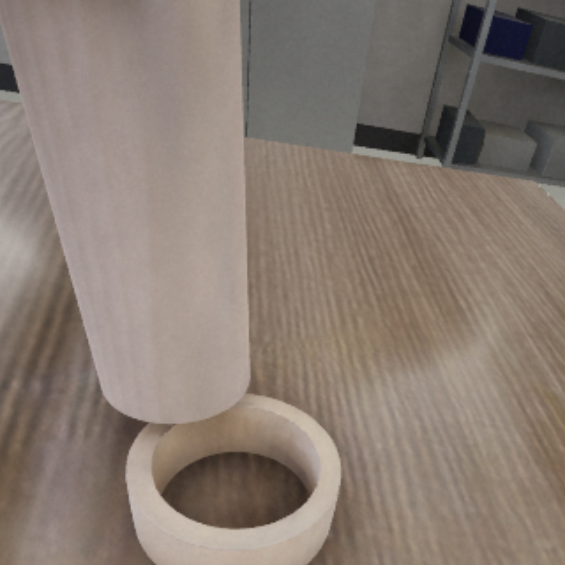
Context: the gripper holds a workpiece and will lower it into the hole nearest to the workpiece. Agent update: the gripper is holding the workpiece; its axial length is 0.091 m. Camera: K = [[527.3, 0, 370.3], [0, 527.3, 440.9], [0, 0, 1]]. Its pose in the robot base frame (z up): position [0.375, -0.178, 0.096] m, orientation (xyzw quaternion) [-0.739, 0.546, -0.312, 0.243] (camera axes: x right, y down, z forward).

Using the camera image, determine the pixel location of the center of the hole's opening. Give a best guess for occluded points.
(238, 460)
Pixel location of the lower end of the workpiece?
(178, 376)
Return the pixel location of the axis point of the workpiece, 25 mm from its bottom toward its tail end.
(162, 268)
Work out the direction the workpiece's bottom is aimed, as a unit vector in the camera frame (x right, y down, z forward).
[-0.14, 0.71, 0.69]
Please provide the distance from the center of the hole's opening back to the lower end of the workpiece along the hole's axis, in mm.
3.3
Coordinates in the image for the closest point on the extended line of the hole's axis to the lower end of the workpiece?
(239, 449)
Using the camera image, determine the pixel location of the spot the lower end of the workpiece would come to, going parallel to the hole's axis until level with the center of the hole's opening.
(179, 388)
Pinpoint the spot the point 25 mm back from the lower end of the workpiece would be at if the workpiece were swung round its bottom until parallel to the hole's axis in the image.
(170, 270)
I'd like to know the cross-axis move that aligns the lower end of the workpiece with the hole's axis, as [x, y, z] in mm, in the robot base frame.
[-15.1, -20.0, 0.0]
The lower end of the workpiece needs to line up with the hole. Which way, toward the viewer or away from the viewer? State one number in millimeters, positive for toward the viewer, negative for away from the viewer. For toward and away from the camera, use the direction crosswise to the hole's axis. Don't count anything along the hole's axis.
22.2
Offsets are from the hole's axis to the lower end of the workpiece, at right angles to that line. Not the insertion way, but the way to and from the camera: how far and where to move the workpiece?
22.2 mm closer to the camera
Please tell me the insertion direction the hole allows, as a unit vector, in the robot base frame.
[0.00, 0.00, -1.00]
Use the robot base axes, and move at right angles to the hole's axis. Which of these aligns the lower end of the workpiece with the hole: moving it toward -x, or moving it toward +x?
-x
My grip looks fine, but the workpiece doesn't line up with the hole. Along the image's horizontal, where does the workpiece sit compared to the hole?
To the left of it.
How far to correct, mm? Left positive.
-11.6 mm
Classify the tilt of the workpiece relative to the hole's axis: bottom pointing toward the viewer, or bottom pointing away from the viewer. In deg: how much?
1° toward
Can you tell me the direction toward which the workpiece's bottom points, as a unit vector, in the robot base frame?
[0.01, -0.06, -1.00]
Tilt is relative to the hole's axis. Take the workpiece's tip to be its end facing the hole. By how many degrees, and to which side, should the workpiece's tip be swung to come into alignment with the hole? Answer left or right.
3 degrees, left
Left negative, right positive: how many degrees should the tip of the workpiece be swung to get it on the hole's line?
-3°
